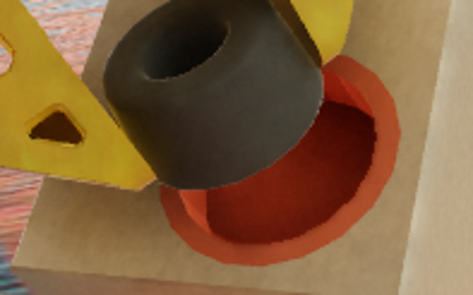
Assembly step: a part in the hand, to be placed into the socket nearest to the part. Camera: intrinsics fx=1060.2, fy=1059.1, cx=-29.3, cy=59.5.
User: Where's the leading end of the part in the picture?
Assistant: x=230, y=120
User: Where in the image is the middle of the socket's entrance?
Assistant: x=271, y=152
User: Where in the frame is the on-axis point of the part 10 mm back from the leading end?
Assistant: x=195, y=64
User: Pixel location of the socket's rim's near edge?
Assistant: x=327, y=220
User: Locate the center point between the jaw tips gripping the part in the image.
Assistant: x=236, y=118
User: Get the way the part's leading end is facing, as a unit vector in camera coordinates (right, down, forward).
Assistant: [0.54, 0.72, 0.43]
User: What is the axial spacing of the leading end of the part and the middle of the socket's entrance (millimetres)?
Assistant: 6.7 mm
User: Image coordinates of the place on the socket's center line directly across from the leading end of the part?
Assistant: x=249, y=124
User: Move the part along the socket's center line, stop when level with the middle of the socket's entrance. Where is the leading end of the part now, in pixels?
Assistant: x=252, y=148
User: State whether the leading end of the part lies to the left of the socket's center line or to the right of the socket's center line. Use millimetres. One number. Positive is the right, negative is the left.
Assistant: -1.6
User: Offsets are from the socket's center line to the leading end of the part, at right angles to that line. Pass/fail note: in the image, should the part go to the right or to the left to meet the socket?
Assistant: To the right
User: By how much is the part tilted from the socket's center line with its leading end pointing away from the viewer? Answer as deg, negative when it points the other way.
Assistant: -11.1
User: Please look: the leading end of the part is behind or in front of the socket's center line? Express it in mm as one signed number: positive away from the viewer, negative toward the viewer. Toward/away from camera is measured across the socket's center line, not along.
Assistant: 2.4
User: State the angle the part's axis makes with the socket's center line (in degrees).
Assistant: 12.4 deg
